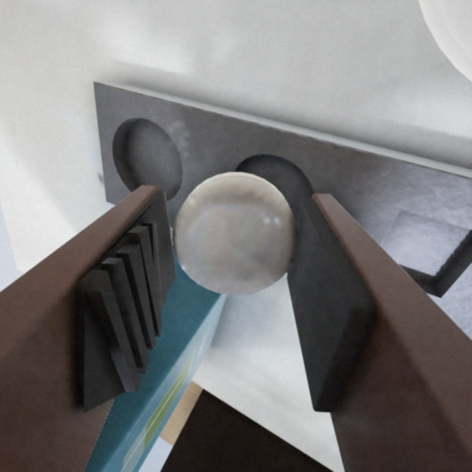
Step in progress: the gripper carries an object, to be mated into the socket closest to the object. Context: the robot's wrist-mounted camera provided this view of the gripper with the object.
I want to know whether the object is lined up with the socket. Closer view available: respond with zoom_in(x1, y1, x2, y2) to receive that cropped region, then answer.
zoom_in(130, 70, 360, 300)
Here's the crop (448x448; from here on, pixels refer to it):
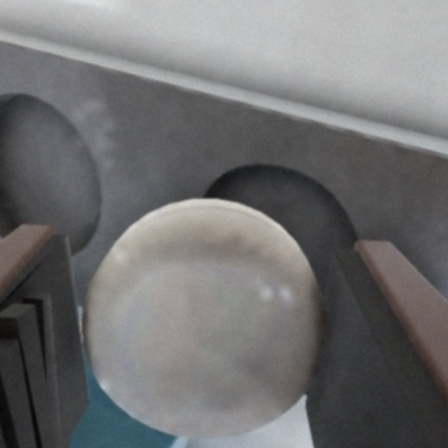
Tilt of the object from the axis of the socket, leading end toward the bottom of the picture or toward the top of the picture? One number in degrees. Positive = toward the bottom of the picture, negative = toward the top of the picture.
5
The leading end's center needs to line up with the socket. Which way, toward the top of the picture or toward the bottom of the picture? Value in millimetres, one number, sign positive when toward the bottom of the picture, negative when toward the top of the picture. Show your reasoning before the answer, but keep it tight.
Leading end at [206, 307], socket at [263, 260]
Gap along the axis ≈ 29.1 mm
Pushed straight in, it lands at [262, 245]
Its miss has a component of 14.8 px toward the top of the picture
Scale that way ≈ 4.83 px/mm
Offset = 14.8 / 4.83 = 3.1 mm
=> 3.1
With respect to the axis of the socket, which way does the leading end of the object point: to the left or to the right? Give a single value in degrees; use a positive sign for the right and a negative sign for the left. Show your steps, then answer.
Leading end at [206, 307]
10 mm back along its center line: [203, 336]
If it were straight, that would be at [177, 339]
The difference has a component of 24.7 px to the right
At about 7.22 px/mm, that's 24.7 / 7.22 = 3.4 mm
Its tail end leans asin(3.4 / 10) = 20° that way, so its leading end points to the left
=> -20
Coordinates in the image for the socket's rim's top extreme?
[269, 164]
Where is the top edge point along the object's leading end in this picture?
[206, 197]
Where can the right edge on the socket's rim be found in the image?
[359, 274]
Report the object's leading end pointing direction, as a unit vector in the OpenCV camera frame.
[0.03, -0.40, 0.91]
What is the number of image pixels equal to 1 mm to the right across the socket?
4.9
